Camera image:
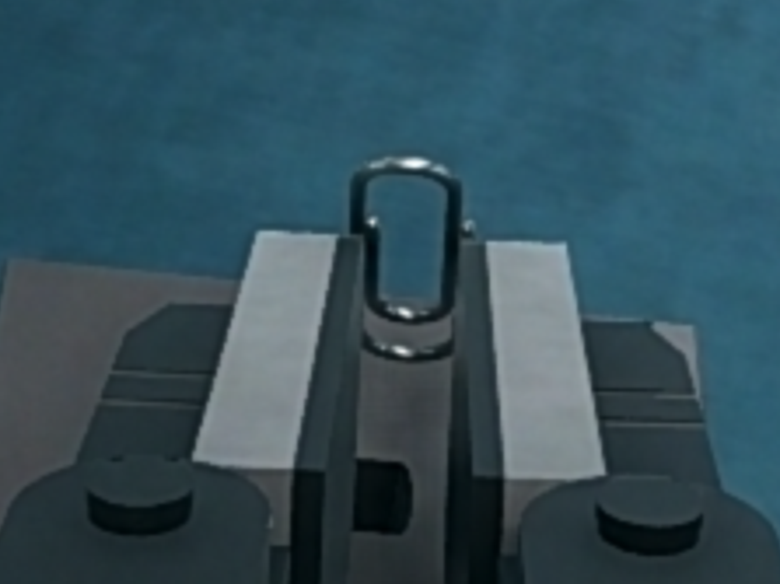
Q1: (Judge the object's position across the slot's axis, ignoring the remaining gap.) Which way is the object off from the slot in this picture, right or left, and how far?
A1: Right, 4.2 mm
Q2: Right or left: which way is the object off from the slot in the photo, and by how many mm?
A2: Right, 4.2 mm
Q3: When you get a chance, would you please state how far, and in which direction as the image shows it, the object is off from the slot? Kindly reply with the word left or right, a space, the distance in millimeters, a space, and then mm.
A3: right 4.2 mm
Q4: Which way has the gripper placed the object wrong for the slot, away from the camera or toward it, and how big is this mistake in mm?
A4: Away from the camera, 9.9 mm.
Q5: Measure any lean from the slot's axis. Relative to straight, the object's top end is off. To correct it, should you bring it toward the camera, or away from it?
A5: away
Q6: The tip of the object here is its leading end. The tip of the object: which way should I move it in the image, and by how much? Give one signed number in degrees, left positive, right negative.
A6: 5°
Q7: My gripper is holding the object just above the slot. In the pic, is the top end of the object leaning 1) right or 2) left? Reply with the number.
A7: 2
